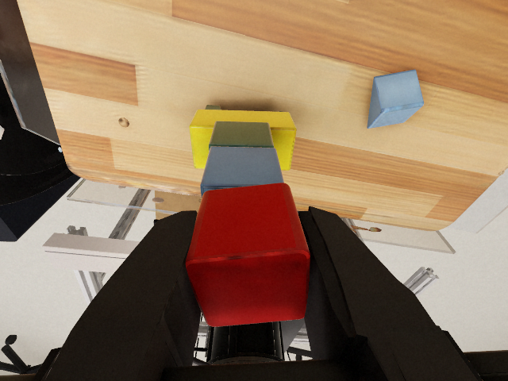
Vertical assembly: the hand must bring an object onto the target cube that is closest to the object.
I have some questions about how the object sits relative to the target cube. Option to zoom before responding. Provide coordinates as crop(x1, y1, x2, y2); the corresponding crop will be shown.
crop(160, 120, 380, 340)
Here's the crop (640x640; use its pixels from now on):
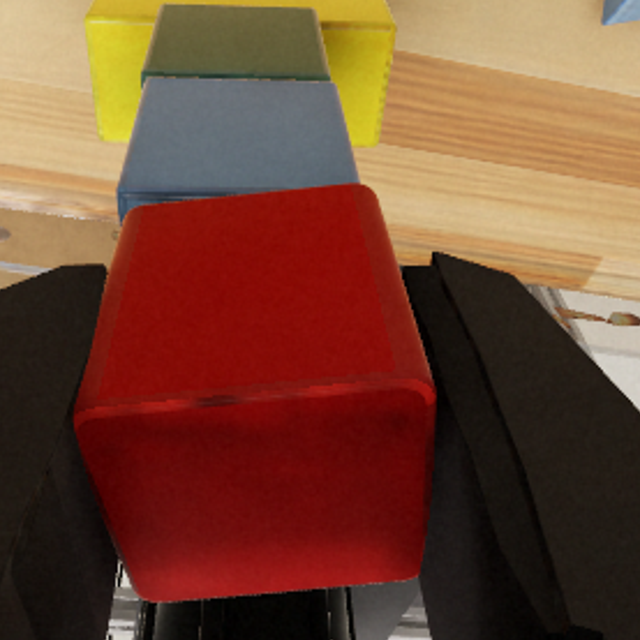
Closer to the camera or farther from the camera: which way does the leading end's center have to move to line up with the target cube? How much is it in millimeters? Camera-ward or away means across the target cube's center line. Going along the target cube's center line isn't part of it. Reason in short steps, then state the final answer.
Leading end at [261, 289], target cube at [239, 285]
Gap along the axis ≈ 1.6 mm
Pushed straight on, it lands at [261, 280]
Its miss has a component of 4.1 px closer to the camera
Scale that way ≈ 5.78 px/mm
Offset = 4.1 / 5.78 = 0.7 mm
Answer: farther, 0.7 mm
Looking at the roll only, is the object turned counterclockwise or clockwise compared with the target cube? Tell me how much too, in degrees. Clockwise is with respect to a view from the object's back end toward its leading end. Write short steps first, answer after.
Across its leading end, its midline runs from [144, 301] to [379, 277]
Matched to the target cube, that would run from [141, 288] to [378, 290]
So it's rolled about 8° counterclockwise
Answer: counterclockwise, 8°
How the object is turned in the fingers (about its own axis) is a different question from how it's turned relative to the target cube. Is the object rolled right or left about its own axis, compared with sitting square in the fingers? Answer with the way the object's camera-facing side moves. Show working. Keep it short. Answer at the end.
Across its leading end, its midline runs from [144, 301] to [379, 277]
Square in the fingers, that would run from [142, 292] to [379, 285]
So it's rolled about 5° left
Answer: left
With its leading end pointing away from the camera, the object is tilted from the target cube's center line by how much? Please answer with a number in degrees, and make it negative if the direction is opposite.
+4
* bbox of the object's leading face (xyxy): [118, 177, 381, 381]
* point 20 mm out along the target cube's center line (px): [237, 419]
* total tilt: 4°
